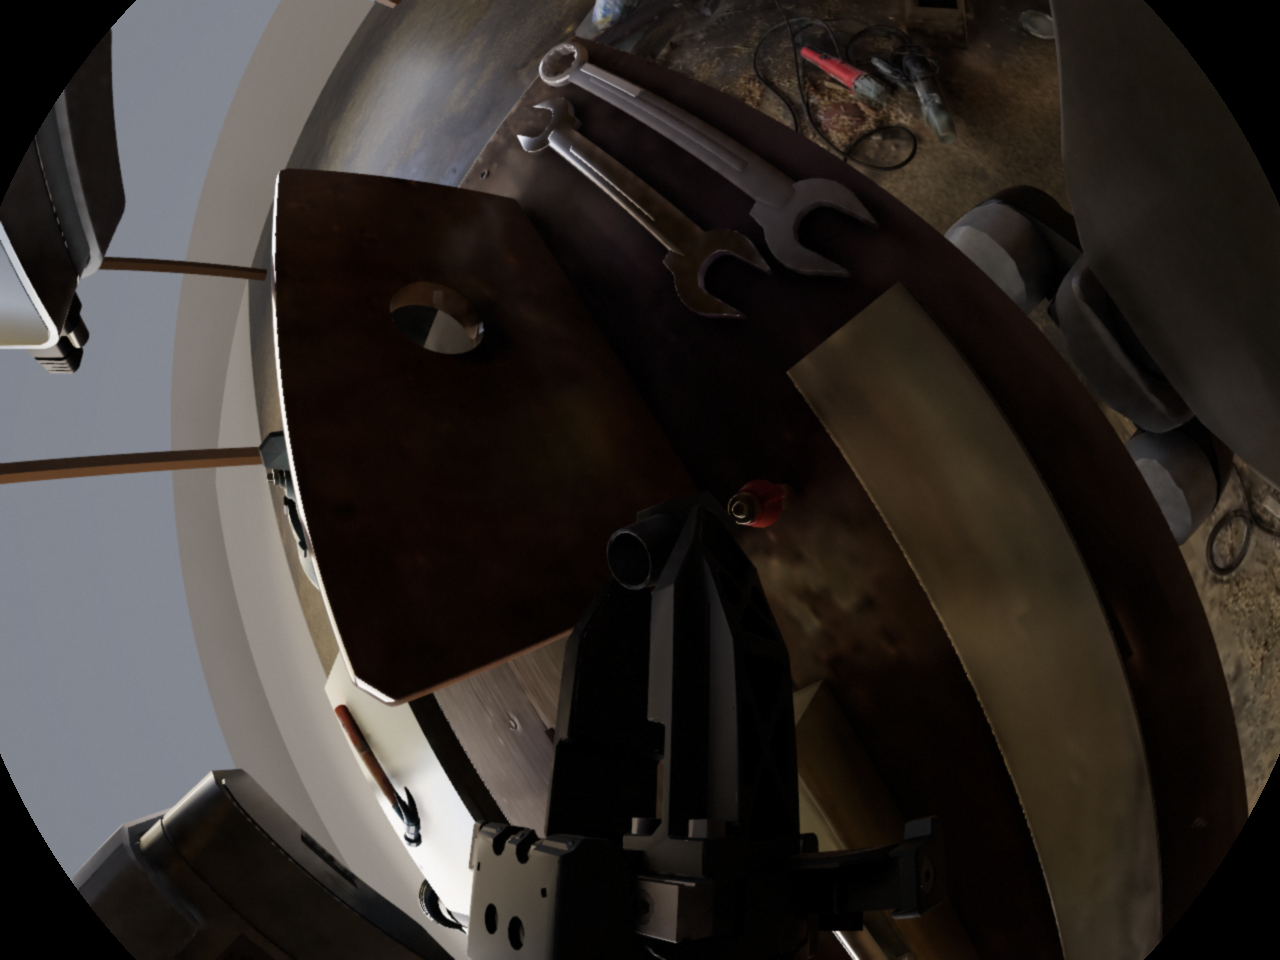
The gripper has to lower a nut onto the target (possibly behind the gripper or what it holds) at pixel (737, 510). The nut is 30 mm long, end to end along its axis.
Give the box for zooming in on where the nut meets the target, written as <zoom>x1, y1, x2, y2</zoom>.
<zoom>620, 440, 800, 620</zoom>
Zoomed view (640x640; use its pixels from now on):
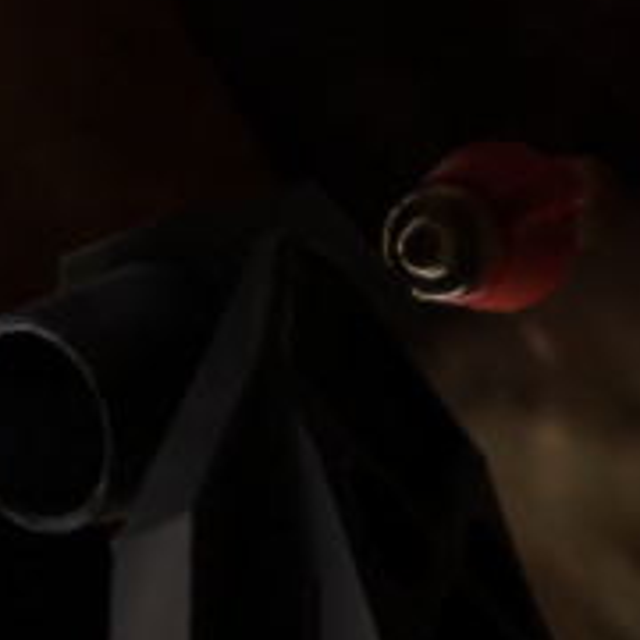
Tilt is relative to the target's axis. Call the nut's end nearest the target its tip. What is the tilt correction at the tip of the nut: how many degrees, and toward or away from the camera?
7° away from the camera
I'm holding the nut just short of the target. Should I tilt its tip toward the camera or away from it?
Away from the camera.
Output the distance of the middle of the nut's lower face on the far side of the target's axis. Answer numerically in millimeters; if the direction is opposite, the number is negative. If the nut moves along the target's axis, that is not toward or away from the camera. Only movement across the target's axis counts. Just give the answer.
-2.3
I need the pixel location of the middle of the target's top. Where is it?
[419, 249]
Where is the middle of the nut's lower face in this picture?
[291, 335]
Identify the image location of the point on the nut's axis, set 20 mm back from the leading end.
[128, 392]
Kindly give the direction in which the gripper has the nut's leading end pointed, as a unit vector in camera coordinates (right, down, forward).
[0.66, -0.11, 0.74]
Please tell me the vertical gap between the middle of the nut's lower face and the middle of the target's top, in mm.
33.4
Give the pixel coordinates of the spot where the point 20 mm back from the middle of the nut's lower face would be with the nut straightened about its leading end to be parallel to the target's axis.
[156, 382]
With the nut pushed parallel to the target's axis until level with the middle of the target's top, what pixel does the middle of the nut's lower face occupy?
[451, 277]
